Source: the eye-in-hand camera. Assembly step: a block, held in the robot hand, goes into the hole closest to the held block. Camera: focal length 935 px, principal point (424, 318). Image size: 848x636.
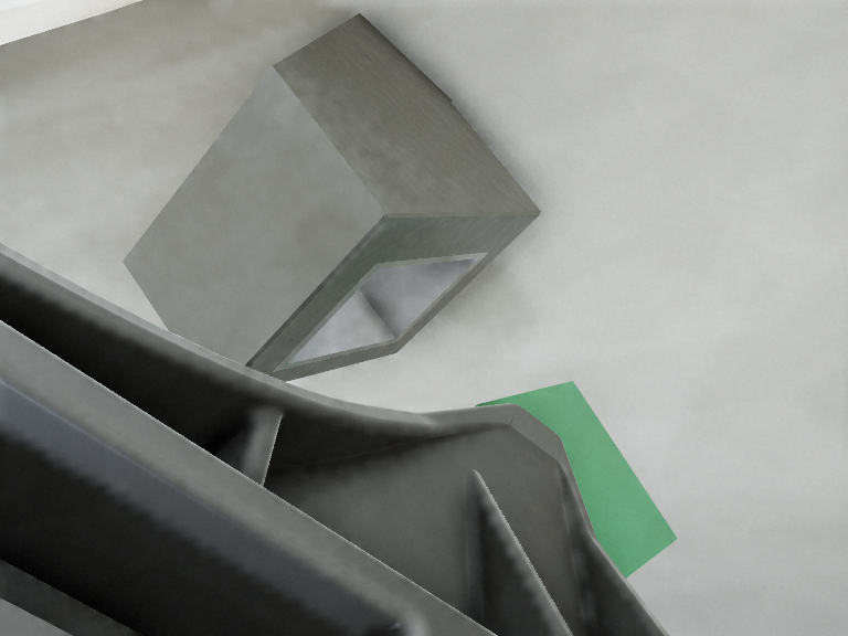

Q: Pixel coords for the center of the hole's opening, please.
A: (388, 308)
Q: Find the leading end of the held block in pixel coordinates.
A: (480, 428)
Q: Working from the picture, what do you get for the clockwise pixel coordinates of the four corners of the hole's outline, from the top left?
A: (378, 269), (478, 258), (395, 338), (286, 364)
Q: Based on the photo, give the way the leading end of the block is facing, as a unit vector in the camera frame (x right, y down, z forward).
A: [-0.51, -0.81, 0.29]
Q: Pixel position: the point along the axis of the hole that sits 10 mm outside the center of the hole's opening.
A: (415, 344)
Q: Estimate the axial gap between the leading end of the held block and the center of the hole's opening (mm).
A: 34.2
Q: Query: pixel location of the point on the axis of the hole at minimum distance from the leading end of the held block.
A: (483, 436)
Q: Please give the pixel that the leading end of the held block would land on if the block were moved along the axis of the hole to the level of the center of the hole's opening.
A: (376, 289)
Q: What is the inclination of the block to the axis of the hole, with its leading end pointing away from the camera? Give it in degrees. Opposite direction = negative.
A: 2
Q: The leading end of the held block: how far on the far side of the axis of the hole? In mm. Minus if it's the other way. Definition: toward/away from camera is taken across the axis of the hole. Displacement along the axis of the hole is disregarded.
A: -15.4
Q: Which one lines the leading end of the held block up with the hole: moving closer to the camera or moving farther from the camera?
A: farther
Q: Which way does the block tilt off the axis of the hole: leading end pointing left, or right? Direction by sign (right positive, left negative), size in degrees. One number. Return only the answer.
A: 5
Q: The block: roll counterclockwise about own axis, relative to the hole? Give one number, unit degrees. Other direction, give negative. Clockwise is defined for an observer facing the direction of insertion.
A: 0
